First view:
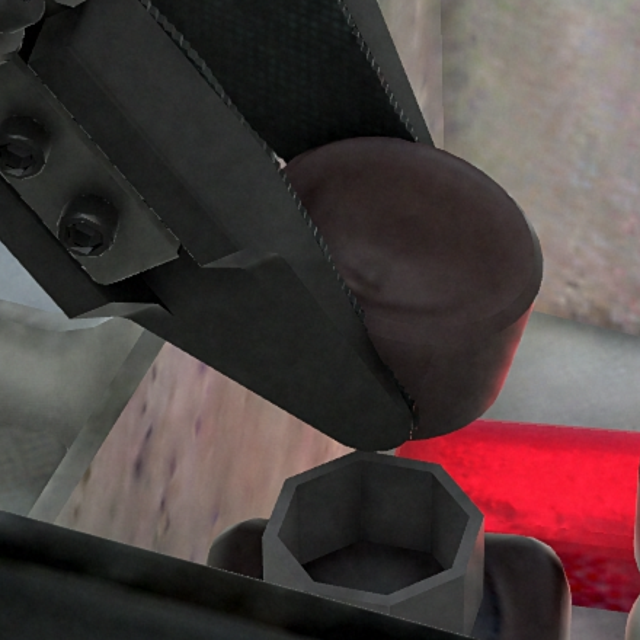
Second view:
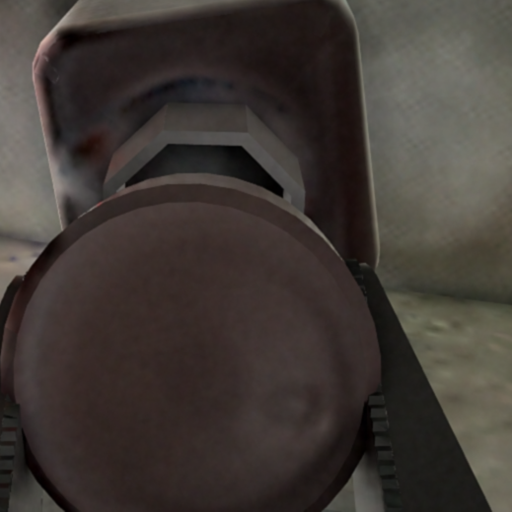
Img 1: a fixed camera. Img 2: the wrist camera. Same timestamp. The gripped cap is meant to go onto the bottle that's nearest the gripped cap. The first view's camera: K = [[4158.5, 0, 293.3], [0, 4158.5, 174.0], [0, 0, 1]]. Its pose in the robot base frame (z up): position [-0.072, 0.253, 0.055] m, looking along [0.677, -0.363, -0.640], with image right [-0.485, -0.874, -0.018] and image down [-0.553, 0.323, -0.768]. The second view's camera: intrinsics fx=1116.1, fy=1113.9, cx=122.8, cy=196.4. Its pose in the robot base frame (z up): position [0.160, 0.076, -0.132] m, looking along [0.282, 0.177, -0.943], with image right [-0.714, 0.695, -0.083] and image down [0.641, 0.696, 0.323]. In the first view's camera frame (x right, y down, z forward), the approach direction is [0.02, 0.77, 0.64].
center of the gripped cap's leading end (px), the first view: [369, 339]
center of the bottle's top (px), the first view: [374, 526]
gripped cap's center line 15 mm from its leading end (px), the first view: [406, 232]
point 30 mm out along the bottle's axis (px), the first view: [372, 304]
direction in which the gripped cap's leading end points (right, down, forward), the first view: [-0.23, 0.70, 0.68]
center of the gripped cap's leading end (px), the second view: [194, 335]
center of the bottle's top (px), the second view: [201, 227]
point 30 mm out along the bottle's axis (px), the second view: [195, 357]
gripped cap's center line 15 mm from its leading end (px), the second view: [192, 377]
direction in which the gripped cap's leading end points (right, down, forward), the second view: [0.08, -0.07, 0.99]
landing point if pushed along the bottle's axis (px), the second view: [200, 230]
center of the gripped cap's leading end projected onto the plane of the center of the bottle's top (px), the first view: [370, 524]
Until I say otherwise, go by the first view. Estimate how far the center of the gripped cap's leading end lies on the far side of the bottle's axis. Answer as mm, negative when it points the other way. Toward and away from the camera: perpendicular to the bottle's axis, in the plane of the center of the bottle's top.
+0.3
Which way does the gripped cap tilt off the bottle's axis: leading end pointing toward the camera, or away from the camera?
away
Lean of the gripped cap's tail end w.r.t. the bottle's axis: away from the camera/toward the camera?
toward
